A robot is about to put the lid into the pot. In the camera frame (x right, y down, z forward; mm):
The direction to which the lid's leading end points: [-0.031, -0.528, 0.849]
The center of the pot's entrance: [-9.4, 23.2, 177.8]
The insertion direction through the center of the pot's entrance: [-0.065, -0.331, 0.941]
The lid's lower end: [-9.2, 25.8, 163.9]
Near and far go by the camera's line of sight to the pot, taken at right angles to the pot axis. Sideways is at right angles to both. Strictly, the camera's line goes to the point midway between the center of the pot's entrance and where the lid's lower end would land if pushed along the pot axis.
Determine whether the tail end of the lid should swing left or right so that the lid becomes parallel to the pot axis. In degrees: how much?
right, 2.0 deg

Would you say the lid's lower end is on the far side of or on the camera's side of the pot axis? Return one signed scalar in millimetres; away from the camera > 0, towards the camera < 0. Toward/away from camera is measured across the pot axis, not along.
-2

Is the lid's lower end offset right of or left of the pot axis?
left

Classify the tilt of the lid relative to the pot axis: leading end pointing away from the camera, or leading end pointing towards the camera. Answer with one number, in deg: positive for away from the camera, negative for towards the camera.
-12.5
